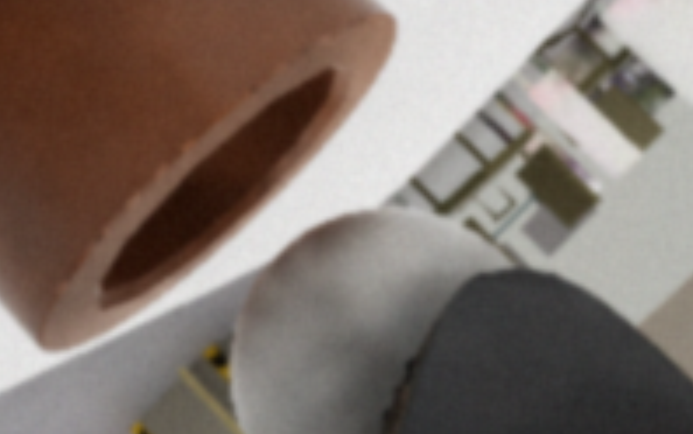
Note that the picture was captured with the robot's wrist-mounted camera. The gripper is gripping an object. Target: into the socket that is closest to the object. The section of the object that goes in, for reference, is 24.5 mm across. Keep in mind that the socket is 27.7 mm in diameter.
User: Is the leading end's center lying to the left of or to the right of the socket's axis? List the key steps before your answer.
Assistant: Leading end at (282, 257), socket at (229, 189)
Gap along the axis ≈ 7.7 mm
Pushed straight in, it lands at (222, 195)
Its miss has a component of 9.0 px to the left
Scale that way ≈ 11.32 px/mm
Offset = 9.0 / 11.32 = 0.8 mm
Final answer: left
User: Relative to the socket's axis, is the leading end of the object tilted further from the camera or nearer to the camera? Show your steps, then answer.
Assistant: If it were straight, the object would be seen about 83° from end-on
It's seen about 74° from end-on
Its tail end leans 83 - 74 = 9° nearer to the camera, so its leading end points further from the camera
Final answer: further
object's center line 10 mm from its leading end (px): (361, 337)
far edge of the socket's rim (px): (248, 210)
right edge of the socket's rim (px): (350, 76)
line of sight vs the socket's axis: 79°
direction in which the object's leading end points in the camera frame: [-0.70, -0.67, 0.27]
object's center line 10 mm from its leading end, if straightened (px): (360, 340)
